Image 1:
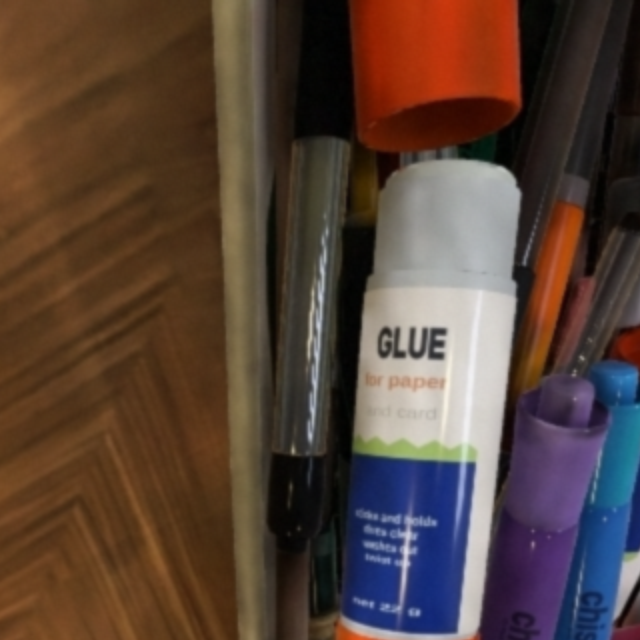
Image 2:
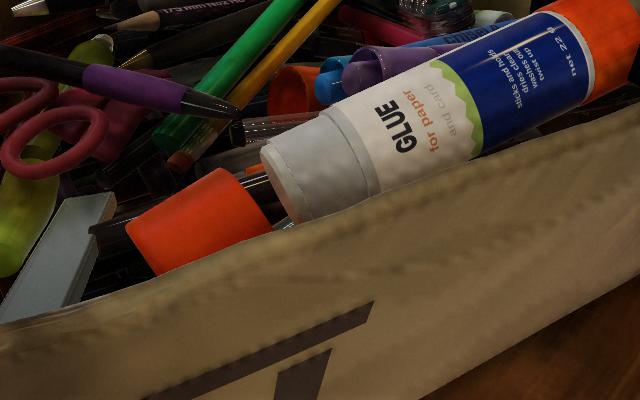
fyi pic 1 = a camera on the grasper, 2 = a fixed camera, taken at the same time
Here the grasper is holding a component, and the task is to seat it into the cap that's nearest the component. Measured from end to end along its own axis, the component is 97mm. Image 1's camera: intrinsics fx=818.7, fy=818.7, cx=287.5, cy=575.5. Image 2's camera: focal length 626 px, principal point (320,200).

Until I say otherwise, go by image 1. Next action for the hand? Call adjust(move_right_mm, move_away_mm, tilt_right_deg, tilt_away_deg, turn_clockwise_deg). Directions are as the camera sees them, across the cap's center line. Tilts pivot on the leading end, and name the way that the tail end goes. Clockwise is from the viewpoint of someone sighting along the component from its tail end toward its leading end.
adjust(-1.5, 0.2, 9, 3, 0)
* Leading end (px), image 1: (450,177)
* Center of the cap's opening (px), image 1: (438,126)
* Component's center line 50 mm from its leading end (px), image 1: (427,467)
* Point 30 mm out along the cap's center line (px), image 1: (450,307)
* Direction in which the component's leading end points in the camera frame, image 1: [0.05, -0.98, -0.17]
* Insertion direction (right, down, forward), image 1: [-0.11, -0.98, -0.19]
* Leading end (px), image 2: (279,191)
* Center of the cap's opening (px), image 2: (253,216)
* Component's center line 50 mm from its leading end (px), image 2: (457,99)
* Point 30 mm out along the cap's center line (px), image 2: (354,148)
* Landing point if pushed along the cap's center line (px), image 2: (249,211)
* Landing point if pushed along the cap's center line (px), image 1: (447,124)
